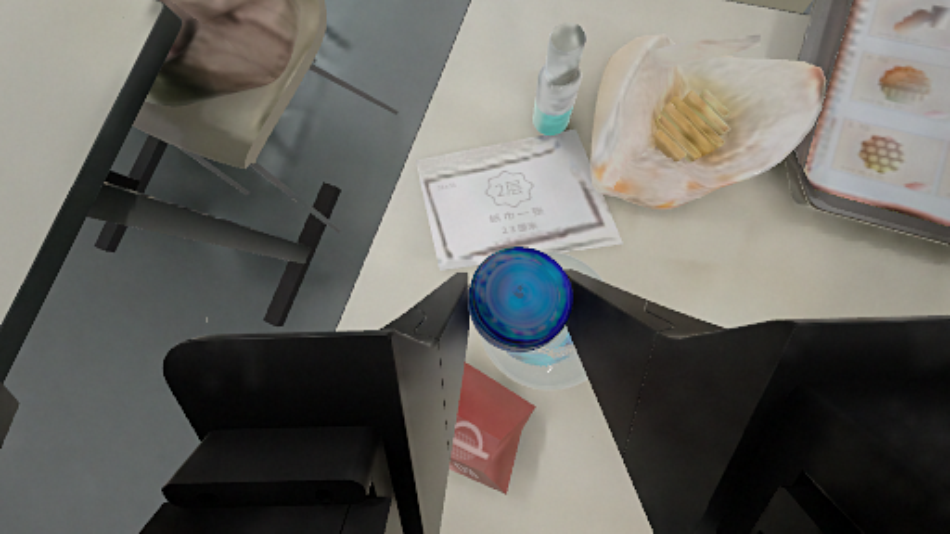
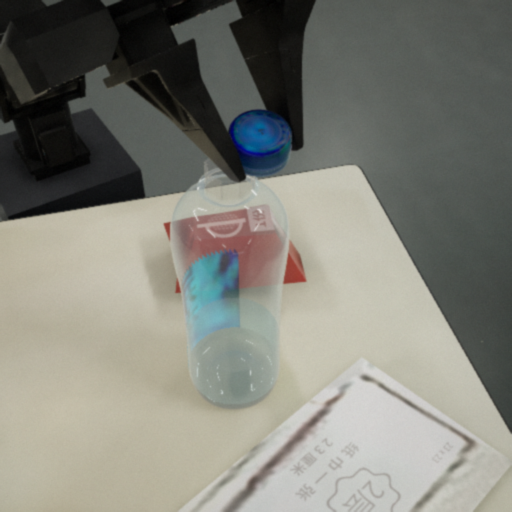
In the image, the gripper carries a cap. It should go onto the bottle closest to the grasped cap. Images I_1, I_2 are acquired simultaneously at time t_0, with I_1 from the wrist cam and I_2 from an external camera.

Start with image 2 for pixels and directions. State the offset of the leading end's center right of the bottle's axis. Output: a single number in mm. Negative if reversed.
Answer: +15.4
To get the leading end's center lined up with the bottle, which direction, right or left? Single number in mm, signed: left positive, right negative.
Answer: +15.4
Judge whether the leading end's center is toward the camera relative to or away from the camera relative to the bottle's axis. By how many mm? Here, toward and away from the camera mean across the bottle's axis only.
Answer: away, 3.7 mm
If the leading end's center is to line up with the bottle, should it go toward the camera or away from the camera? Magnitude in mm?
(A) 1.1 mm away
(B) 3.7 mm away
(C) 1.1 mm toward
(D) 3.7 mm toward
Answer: D
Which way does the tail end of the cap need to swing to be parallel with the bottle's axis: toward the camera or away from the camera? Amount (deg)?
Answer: away, 14 degrees
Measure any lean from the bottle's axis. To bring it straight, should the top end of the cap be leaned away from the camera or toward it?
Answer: Lean it 14 degrees away from the camera.
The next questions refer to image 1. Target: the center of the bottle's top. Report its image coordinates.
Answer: [557, 319]
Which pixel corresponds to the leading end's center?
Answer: [515, 304]
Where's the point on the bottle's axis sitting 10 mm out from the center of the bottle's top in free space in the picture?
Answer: [562, 320]
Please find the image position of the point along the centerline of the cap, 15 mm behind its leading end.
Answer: [521, 293]
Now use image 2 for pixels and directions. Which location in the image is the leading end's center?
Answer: [258, 152]
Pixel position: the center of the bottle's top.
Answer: [229, 166]
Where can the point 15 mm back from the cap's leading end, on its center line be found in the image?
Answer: [260, 132]
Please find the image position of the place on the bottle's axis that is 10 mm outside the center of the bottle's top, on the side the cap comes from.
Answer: [228, 150]
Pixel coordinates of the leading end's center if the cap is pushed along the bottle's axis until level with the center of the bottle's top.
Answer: [258, 161]
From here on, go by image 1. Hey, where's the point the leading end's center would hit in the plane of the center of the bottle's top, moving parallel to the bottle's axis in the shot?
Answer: [515, 304]
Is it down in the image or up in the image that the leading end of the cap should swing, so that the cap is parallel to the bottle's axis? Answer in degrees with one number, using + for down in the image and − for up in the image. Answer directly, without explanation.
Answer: -12
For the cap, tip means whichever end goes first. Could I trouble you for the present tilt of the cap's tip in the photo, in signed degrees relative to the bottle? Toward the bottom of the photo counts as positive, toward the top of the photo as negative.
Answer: +12°
